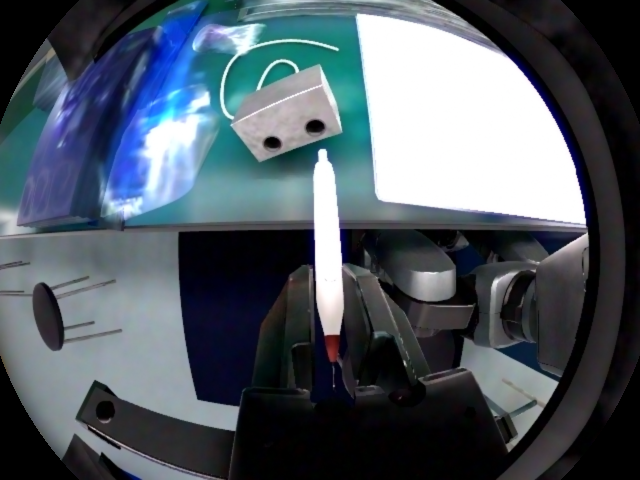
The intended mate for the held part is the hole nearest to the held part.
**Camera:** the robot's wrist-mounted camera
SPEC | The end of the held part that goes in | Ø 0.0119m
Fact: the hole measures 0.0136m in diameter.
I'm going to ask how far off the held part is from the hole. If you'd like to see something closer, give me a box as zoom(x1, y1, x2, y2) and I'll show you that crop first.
zoom(270, 80, 390, 200)
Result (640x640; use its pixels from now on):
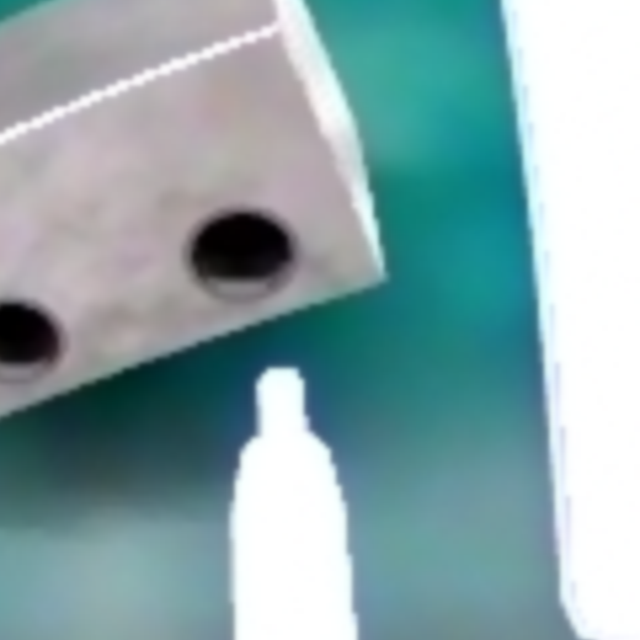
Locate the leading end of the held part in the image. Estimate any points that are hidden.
[280, 384]
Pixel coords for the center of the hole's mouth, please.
[241, 255]
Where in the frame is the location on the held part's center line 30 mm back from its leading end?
[290, 568]
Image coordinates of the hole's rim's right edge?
[292, 252]
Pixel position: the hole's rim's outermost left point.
[191, 258]
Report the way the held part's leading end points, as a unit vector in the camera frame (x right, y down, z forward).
[-0.03, -0.88, 0.48]
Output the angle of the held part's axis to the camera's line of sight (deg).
40.0 deg
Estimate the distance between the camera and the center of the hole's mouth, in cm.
17.6 cm
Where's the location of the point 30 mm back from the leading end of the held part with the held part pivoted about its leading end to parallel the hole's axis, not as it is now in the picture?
[291, 560]
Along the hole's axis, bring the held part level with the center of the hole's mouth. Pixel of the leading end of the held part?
[271, 257]
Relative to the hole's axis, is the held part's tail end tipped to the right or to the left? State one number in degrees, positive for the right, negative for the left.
-0.2
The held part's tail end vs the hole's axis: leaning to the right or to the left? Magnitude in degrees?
left, 0.2 deg
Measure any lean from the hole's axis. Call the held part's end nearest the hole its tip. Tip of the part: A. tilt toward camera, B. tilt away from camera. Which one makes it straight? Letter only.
B
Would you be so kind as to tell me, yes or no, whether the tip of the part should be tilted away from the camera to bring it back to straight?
Yes
